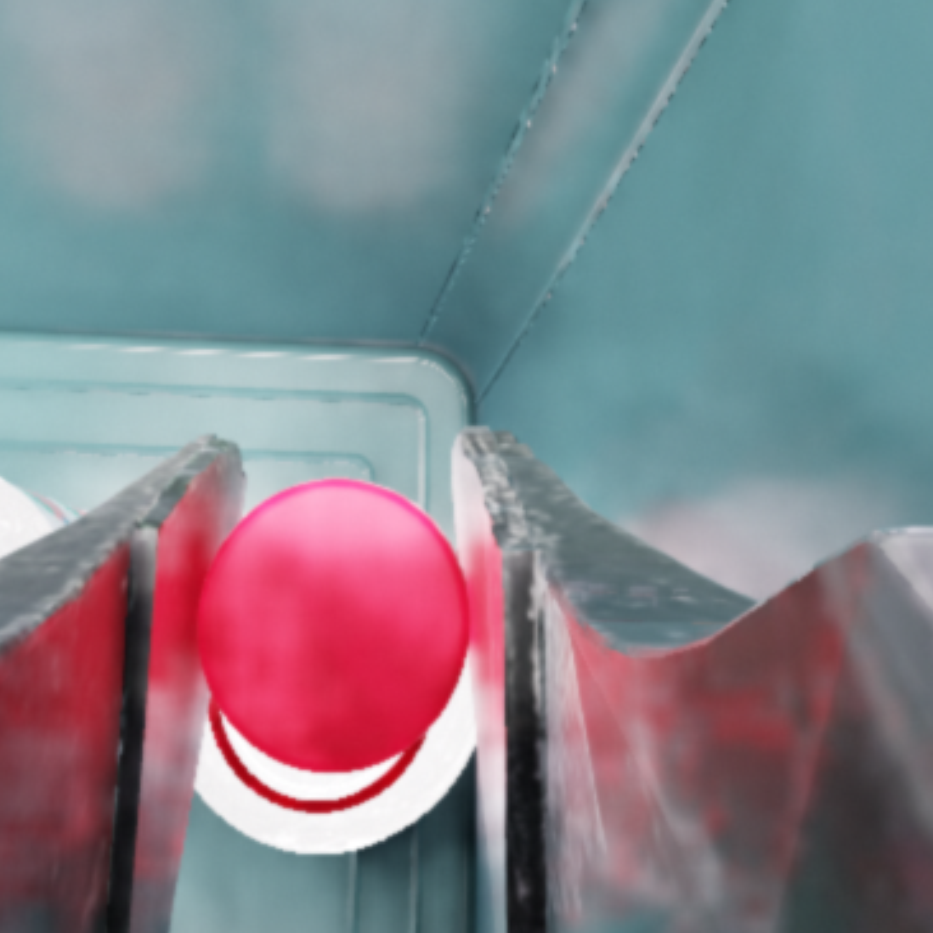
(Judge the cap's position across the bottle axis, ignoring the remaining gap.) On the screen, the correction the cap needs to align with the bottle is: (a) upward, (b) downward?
(b) downward

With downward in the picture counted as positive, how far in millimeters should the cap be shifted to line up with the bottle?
+9 mm

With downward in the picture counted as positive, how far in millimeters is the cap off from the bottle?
-9 mm

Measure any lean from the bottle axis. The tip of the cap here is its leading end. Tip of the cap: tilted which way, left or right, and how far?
5° to the right

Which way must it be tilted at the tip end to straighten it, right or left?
left

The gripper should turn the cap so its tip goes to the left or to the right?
So the tip goes to the left.

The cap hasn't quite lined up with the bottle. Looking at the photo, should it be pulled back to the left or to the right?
It should be pulled back to the left.

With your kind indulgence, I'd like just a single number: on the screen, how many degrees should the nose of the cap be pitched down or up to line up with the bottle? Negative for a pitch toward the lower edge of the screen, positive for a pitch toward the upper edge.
-4°
